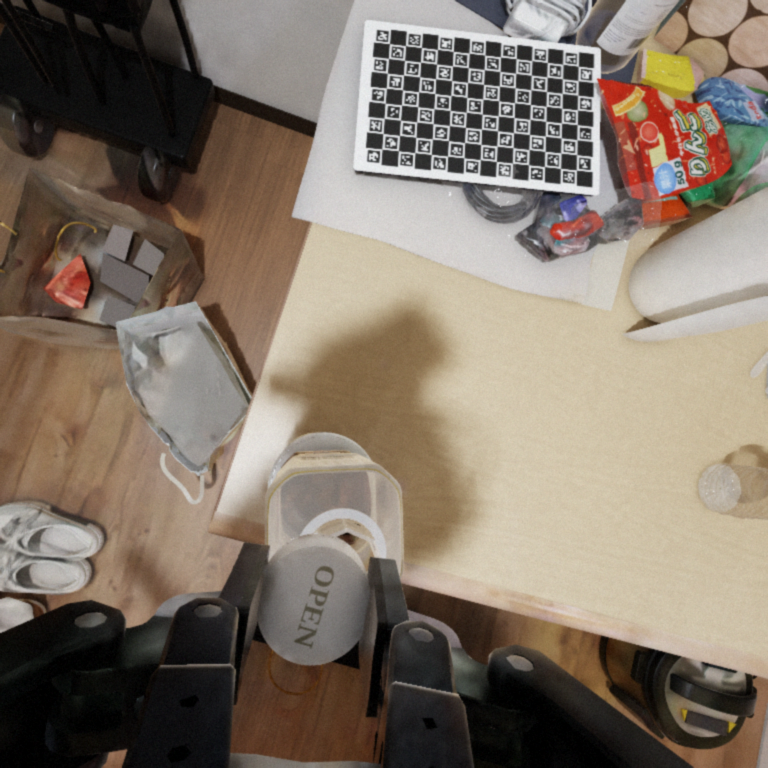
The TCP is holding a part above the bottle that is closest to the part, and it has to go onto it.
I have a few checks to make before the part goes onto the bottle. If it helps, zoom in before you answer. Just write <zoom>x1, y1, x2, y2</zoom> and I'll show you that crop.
<zoom>210, 460, 430, 680</zoom>
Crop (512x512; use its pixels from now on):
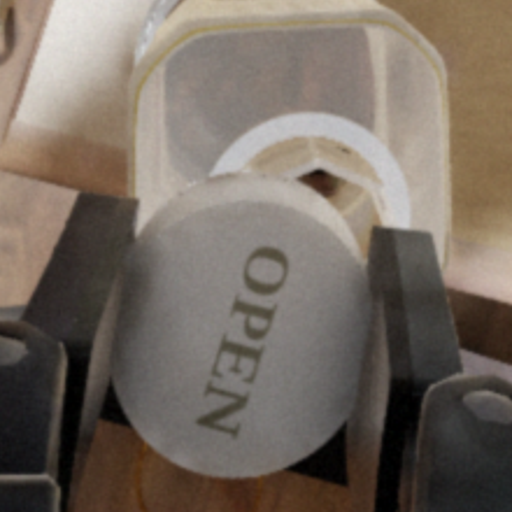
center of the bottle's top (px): (315, 253)
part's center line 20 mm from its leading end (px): (242, 338)
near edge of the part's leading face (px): (223, 171)
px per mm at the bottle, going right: 7.3
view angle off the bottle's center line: 15.4°
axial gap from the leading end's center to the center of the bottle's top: 11.5 mm
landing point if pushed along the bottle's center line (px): (242, 269)
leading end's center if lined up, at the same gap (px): (321, 277)
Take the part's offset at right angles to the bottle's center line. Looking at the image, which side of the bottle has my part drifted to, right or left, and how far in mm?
Left, 10.2 mm
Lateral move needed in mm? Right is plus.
10.2 mm
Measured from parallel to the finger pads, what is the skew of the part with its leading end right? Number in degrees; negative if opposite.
-0.4
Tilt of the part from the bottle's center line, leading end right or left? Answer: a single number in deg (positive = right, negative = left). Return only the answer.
+0.5
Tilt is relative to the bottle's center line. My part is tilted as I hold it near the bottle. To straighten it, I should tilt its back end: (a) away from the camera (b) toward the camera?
a
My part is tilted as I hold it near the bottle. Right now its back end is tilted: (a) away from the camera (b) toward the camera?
b
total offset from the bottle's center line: 10.2 mm
